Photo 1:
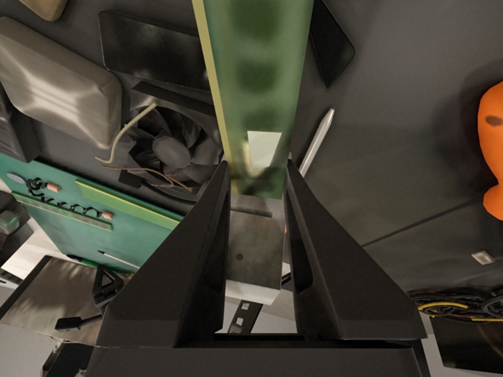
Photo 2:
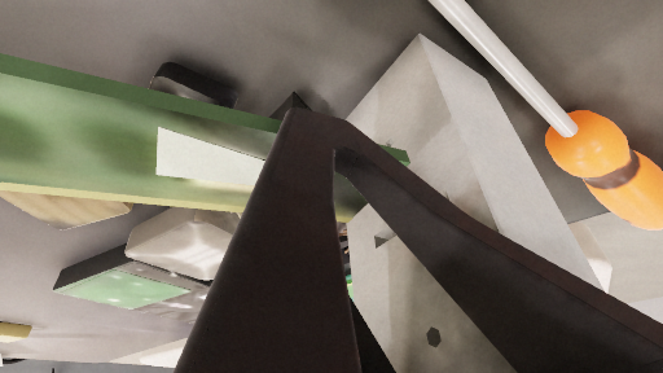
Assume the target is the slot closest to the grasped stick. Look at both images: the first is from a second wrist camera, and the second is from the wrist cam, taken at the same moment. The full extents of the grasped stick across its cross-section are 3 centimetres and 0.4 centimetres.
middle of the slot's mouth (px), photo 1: [249, 211]
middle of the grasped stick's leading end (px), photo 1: [257, 194]
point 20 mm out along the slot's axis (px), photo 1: [251, 192]
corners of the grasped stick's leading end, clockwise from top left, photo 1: [234, 188], [282, 194], [281, 199], [233, 193]
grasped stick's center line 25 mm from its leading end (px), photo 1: [256, 169]
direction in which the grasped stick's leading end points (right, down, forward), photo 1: [0.04, 0.54, 0.84]
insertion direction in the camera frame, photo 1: [-0.07, 0.62, 0.78]
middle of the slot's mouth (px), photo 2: [407, 220]
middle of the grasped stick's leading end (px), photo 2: [374, 190]
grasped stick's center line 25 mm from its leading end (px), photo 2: [288, 177]
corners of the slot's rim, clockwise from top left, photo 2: [373, 235], [445, 187], [450, 201], [375, 248]
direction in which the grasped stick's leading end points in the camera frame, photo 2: [0.88, 0.13, 0.46]
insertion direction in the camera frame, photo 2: [0.84, 0.27, 0.46]
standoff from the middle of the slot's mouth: 15 mm
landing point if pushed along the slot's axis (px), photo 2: [412, 203]
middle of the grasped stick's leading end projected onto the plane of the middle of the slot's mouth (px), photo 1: [255, 207]
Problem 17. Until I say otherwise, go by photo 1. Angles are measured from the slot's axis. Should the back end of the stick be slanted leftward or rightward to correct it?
It should be slanted rightward.
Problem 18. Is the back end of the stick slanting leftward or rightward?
It slants leftward.
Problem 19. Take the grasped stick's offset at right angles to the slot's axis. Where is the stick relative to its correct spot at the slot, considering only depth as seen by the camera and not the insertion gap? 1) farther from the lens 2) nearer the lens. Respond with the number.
1
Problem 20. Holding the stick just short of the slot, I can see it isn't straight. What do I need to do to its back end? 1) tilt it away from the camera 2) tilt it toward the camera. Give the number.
1
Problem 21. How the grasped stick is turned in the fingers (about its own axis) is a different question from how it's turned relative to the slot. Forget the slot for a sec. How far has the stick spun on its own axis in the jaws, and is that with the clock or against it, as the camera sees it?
10 degrees with the clock
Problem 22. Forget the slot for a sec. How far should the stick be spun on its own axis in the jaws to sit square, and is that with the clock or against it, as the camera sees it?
10 degrees against the clock
